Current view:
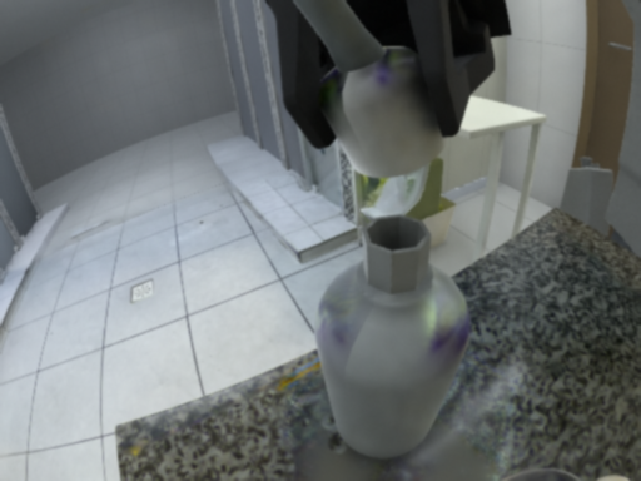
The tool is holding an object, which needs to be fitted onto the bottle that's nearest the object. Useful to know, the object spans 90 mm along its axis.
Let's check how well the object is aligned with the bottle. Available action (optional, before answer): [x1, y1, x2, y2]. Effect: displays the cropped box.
[190, 0, 550, 360]
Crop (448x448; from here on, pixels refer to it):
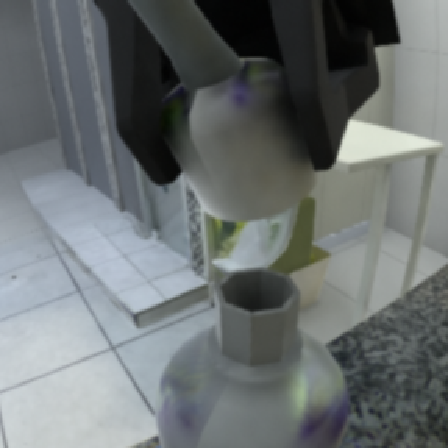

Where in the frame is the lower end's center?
[257, 177]

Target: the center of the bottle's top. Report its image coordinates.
[256, 289]

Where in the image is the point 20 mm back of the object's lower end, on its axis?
[220, 87]

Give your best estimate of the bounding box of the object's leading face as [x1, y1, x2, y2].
[198, 142, 320, 221]

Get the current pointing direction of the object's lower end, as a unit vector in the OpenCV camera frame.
[0.44, 0.58, 0.68]

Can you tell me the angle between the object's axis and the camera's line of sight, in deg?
56

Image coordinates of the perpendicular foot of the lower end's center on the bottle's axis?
[256, 178]

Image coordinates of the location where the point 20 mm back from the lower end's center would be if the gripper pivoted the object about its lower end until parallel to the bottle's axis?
[252, 75]

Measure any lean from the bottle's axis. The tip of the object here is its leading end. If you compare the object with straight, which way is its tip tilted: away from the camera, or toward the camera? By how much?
Away from the camera, 18 degrees

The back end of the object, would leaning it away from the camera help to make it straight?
Yes
